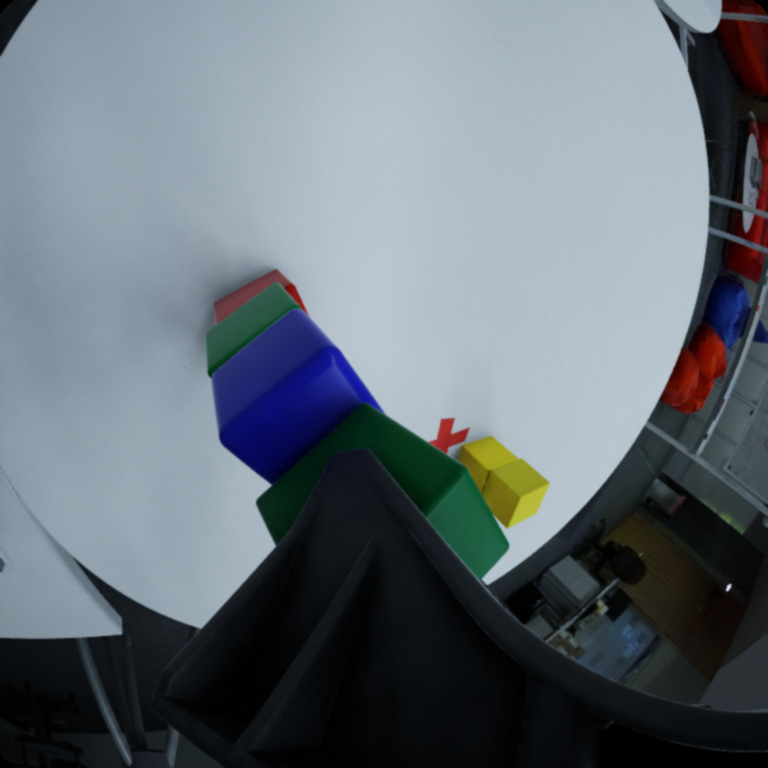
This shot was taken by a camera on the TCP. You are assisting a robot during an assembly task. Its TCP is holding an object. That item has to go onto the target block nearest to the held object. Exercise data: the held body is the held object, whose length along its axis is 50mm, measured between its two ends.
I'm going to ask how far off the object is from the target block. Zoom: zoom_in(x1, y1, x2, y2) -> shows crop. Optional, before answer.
zoom_in(130, 300, 500, 670)
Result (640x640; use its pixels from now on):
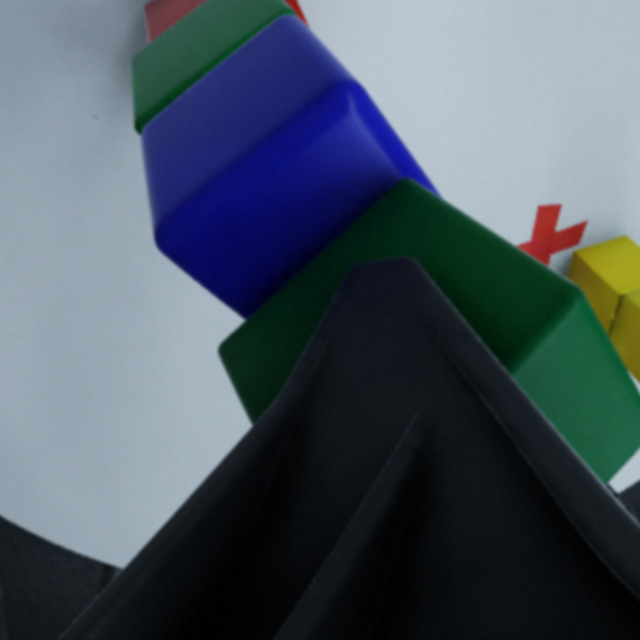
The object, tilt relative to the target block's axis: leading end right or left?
Left
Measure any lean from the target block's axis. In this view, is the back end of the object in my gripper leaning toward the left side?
No
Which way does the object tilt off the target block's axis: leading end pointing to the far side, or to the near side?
Far side
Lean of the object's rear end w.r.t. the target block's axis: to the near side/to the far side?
Near side
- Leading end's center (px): (376,329)
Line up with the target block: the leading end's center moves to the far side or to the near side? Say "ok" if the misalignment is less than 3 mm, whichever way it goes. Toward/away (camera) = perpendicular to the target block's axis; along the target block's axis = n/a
Near side
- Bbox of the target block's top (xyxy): [158, 90, 462, 361]
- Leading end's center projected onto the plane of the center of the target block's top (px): (361,303)
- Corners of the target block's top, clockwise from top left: (158,248), (355,90), (462,237), (302,361)
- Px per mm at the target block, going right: 5.0
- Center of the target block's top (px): (324,244)
